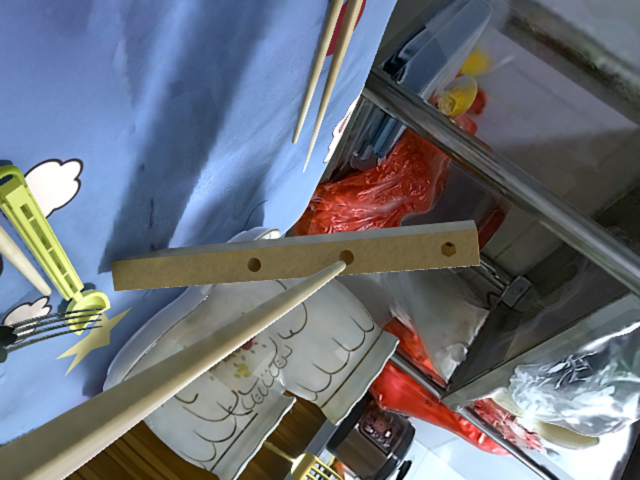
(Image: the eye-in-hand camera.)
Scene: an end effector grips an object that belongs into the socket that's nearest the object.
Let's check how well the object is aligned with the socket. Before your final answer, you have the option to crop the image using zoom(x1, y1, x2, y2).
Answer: zoom(300, 220, 400, 320)
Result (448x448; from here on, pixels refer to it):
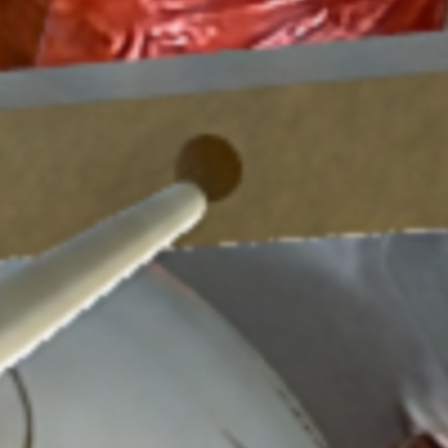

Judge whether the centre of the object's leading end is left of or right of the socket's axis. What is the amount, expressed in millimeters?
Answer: 3 mm right

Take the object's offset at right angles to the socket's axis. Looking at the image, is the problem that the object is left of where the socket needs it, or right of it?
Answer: It's right of it.

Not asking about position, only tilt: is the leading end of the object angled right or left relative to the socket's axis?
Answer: Right

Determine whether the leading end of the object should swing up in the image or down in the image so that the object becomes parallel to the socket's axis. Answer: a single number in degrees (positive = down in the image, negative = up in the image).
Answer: 1

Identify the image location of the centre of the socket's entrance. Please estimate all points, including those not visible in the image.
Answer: (208, 168)

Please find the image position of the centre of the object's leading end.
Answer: (189, 200)

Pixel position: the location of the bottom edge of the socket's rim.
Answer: (208, 202)

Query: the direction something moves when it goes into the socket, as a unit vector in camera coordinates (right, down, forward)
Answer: [0.25, -0.10, 0.96]

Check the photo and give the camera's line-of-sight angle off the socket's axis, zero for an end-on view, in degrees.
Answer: 14

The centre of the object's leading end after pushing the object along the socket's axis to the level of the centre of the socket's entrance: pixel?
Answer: (240, 164)
